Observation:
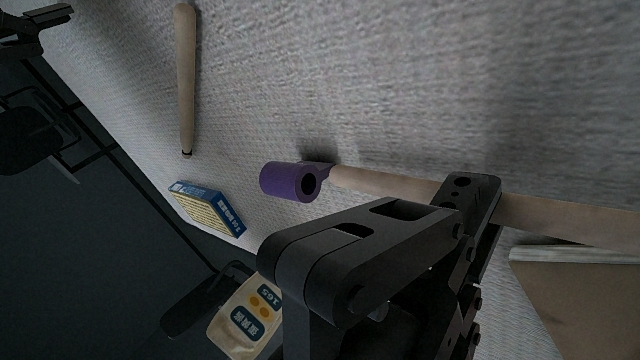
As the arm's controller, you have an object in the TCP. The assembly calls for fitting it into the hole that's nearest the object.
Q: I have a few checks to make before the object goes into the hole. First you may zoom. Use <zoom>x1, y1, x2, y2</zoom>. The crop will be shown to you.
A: <zoom>270, 100, 410, 240</zoom>
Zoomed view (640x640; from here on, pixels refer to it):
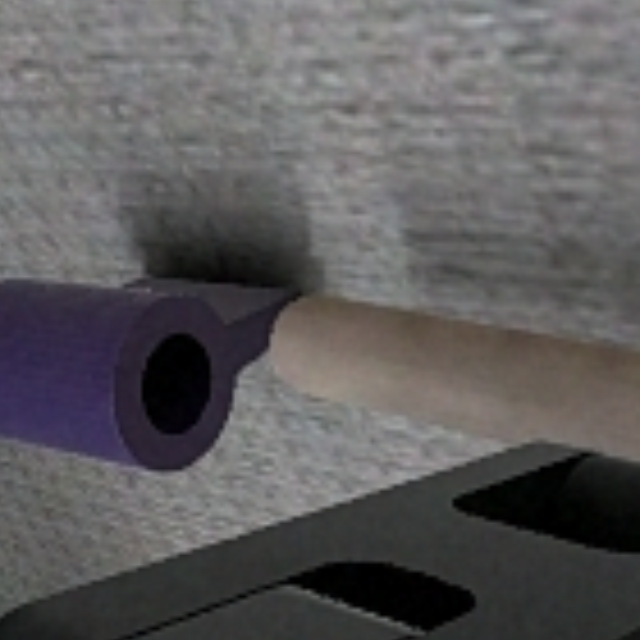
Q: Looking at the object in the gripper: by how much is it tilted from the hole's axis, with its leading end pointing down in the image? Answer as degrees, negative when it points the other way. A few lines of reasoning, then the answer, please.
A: Leading end at (292, 339)
30 mm back along its center line: (452, 369)
If it were straight, that would be at (463, 359)
The difference has a component of 10.9 px down in the image
At about 7.33 px/mm, that's 10.9 / 7.33 = 1.5 mm
Its rear end leans asin(1.5 / 30) = 3° that way, so its leading end points up in the image
So: -3
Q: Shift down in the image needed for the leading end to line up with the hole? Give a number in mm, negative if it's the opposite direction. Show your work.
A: Leading end at (292, 339), hole at (177, 384)
Gap along the axis ≈ 19.9 mm
Pushed straight in, it lands at (196, 328)
Its miss has a component of 58.1 px up in the image
Scale that way ≈ 6.2 px/mm
Offset = 58.1 / 6.2 = 9.4 mm
So: +9.4
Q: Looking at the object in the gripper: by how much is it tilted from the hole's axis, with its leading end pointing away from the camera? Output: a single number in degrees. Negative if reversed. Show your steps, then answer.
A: Leading end at (292, 339)
30 mm back along its center line: (452, 369)
If it were straight, that would be at (463, 359)
The difference has a component of 8.5 px closer to the camera
At about 3.85 px/mm, that's 8.5 / 3.85 = 2.2 mm
Its rear end leans asin(2.2 / 30) = 4° that way, so its leading end points farther from the camera
So: +4
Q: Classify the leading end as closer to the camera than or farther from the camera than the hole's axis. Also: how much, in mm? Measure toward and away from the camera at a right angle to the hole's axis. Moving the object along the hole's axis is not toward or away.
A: Farther, 2.5 mm
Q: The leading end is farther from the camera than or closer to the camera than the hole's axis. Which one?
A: Farther
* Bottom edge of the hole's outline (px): (170, 435)
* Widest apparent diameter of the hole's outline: 102 px
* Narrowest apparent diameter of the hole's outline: 69 px
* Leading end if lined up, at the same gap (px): (273, 399)
